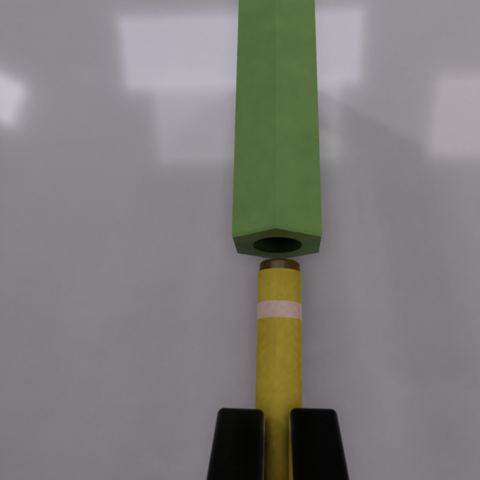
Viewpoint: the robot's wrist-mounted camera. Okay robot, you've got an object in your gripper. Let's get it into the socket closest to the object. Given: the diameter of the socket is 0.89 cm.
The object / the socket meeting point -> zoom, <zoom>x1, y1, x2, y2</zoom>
<zoom>210, 190, 450, 430</zoom>
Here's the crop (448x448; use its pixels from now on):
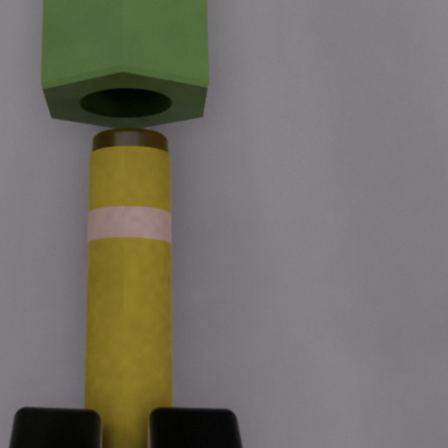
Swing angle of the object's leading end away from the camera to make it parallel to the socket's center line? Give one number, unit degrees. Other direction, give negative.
1
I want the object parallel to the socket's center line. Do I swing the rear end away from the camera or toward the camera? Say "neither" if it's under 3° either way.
neither
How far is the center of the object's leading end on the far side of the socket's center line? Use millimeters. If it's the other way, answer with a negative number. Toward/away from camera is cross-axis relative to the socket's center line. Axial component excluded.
2.2
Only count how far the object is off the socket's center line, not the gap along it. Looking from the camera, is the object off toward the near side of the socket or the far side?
Far side
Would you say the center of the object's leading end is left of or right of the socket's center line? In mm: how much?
Right, 0.4 mm
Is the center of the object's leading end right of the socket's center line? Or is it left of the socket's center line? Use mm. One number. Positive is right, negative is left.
0.4
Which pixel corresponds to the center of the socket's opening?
[125, 103]
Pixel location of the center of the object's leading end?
[130, 136]
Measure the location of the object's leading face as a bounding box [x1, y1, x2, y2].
[91, 126, 168, 146]
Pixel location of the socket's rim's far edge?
[125, 117]
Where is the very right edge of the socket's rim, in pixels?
[172, 103]
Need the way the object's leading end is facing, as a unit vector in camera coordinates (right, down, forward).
[0.03, -0.95, 0.31]
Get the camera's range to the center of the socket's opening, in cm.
9.3 cm
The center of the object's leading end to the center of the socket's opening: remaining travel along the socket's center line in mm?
2.7 mm
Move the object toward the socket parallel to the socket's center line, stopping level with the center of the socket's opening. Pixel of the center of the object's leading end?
[130, 110]
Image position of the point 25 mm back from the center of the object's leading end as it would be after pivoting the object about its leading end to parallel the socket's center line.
[130, 405]
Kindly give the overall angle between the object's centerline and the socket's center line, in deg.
1°
